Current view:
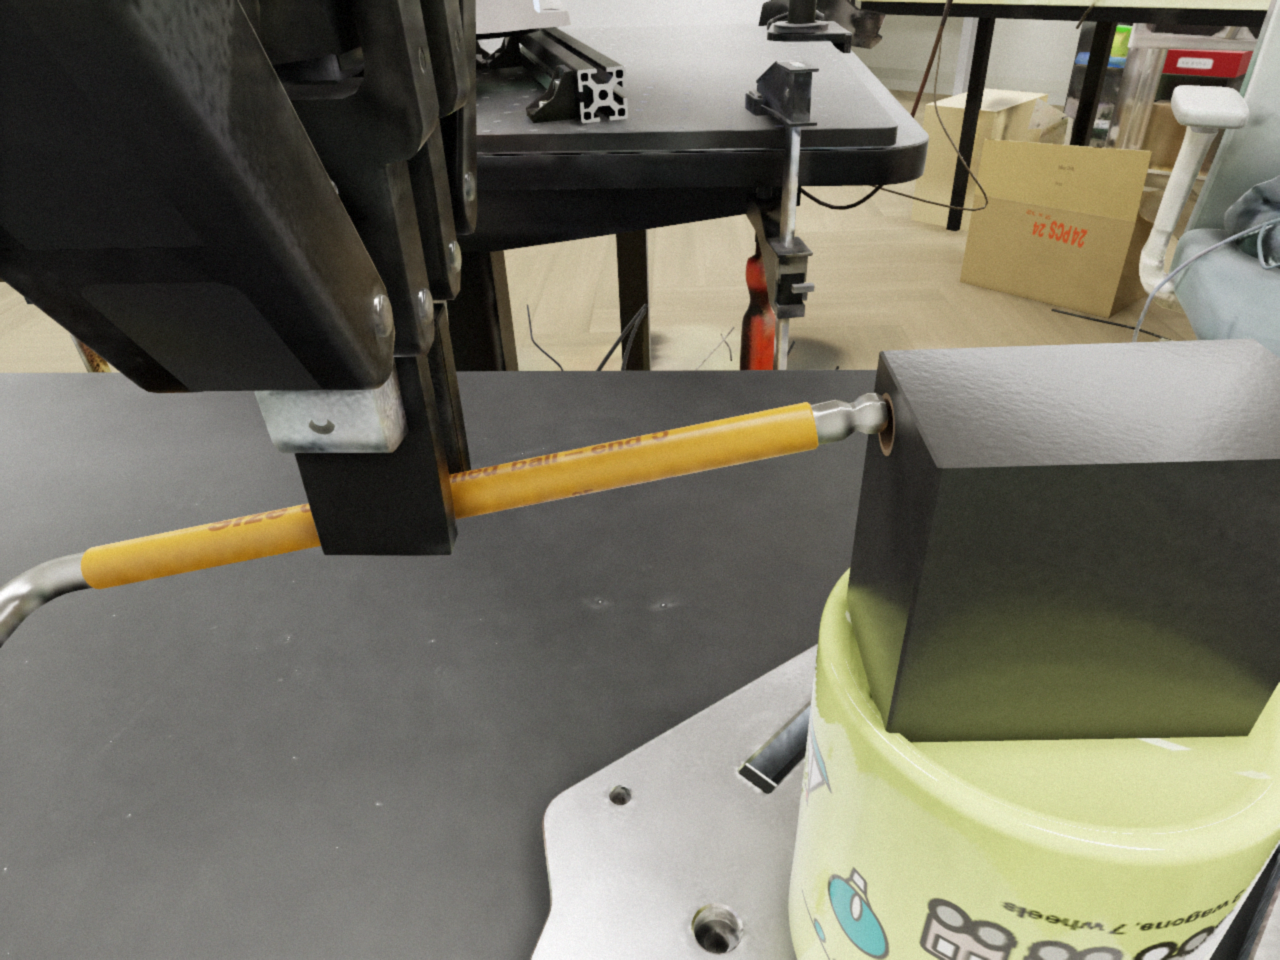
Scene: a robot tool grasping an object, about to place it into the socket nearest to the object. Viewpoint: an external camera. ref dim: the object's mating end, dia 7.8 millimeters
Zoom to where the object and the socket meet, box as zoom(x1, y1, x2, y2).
zoom(710, 280, 950, 520)
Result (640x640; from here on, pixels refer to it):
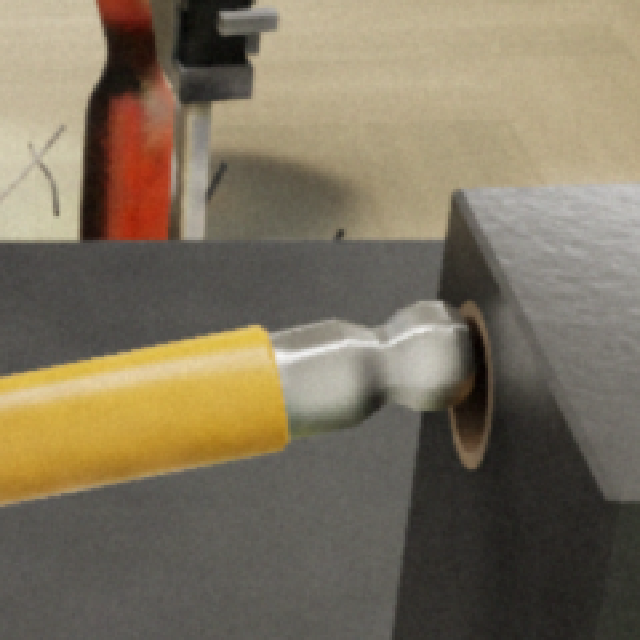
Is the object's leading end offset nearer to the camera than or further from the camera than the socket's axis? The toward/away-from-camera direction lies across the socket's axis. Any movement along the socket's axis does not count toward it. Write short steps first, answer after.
Leading end at (467, 348), socket at (469, 385)
Gap along the axis ≈ 0.9 mm
Pushed straight in, it lands at (482, 348)
Its miss has a component of 13.4 px nearer to the camera
Scale that way ≈ 4.39 px/mm
Offset = 13.4 / 4.39 = 3.1 mm
So: Nearer
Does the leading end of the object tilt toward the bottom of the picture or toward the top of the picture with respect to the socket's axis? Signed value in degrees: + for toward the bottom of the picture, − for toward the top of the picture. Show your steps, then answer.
Leading end at (467, 348)
20 mm back along its center line: (136, 415)
If it were straight, that would be at (131, 358)
The difference has a component of 57.0 px toward the bottom of the picture
At about 16.55 px/mm, that's 57.0 / 16.55 = 3.4 mm
Its tail end leans asin(3.4 / 20) = 10° that way, so its leading end points toward the top of the picture
So: -10
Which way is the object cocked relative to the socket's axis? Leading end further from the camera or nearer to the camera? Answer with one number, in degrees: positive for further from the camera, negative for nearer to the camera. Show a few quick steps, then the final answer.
If it were straight, the object would be seen about 75° from end-on
It's seen about 80° from end-on
Its tail end leans 80 - 75 = 5° further from the camera, so its leading end points nearer to the camera
So: -5
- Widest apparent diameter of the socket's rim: 138 px
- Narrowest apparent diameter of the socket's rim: 36 px
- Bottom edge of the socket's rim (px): (470, 455)
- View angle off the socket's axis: 75°
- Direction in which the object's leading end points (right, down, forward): [0.97, -0.19, -0.12]
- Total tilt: 11°
